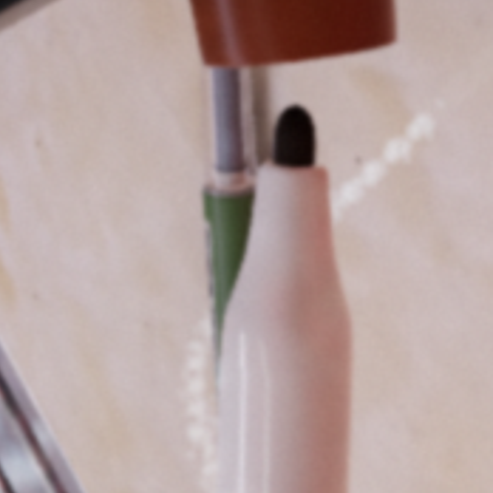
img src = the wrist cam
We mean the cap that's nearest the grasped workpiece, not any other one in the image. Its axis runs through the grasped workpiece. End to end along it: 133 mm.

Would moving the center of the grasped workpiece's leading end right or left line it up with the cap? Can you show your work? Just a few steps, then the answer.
Leading end at (295, 104), cap at (300, 54)
Gap along the axis ≈ 3.0 mm
Pushed straight in, it lands at (288, 52)
Its miss has a component of 11.6 px left
Scale that way ≈ 17.95 px/mm
Offset = 11.6 / 17.95 = 0.6 mm
Answer: right

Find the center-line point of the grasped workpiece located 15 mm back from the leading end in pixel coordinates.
(287, 351)

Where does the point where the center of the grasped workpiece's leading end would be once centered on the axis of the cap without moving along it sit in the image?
(308, 108)
